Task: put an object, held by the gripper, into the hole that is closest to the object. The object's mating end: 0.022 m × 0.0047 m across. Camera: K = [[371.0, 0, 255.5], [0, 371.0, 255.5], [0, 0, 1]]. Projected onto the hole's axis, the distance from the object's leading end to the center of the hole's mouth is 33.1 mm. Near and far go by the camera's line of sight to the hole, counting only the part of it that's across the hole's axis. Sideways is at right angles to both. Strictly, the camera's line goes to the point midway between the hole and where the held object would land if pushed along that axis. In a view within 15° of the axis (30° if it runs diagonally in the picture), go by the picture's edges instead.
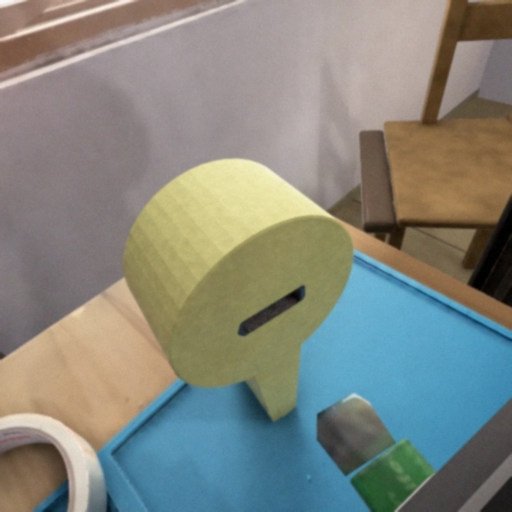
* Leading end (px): (332,402)
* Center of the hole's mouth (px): (272,311)
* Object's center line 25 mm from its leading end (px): (391,479)
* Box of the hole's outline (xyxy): [242, 288, 300, 332]
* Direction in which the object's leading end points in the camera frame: [-0.56, -0.66, 0.50]
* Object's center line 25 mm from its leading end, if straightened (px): (394,477)
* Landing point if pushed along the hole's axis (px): (271,329)
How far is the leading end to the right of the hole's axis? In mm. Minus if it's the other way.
-4.5
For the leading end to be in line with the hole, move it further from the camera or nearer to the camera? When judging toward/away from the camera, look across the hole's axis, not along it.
Nearer
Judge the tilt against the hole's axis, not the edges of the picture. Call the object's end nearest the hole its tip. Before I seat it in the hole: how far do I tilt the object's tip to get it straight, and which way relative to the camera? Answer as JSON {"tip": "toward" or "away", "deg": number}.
{"tip": "away", "deg": 8}
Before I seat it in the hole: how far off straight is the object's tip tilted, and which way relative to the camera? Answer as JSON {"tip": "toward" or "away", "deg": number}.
{"tip": "toward", "deg": 8}
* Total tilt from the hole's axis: 8°
